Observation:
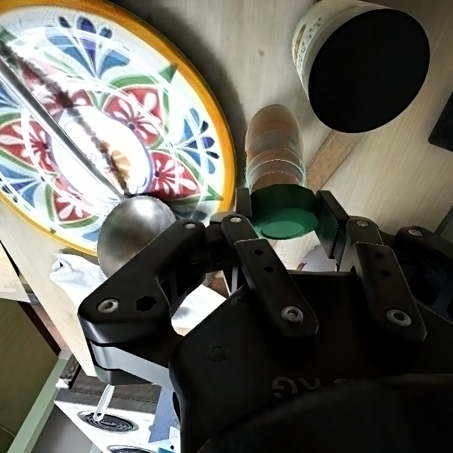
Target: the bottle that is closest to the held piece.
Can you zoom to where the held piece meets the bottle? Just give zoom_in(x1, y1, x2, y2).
zoom_in(240, 140, 350, 250)
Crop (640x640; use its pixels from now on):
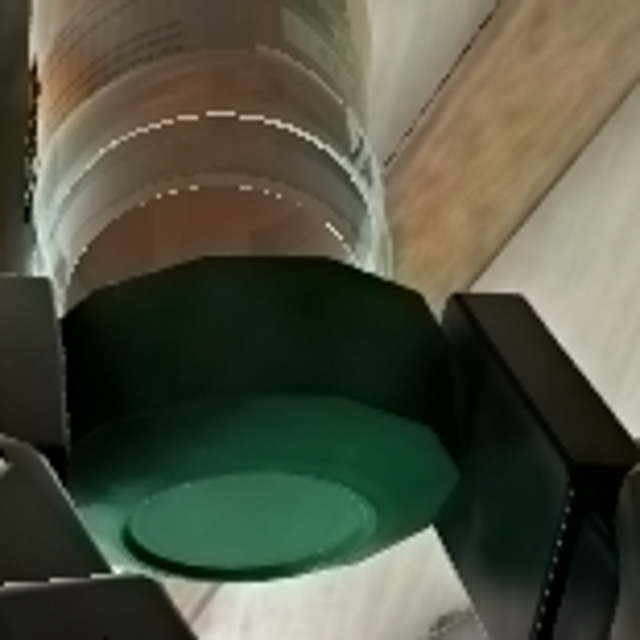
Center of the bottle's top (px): x=211, y=321
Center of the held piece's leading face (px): x=233, y=371
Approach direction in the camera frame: [0.11, -0.64, 0.76]
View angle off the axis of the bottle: 34°
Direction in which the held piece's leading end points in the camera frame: [0.03, -0.90, 0.44]
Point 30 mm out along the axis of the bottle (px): x=220, y=509
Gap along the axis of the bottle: 9.1 mm
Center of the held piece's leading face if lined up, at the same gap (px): x=214, y=372
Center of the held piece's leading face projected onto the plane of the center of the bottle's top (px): x=229, y=319
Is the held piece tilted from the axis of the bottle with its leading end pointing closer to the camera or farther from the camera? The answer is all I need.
Closer
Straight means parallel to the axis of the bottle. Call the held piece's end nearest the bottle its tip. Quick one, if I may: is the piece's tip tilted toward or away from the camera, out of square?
Toward
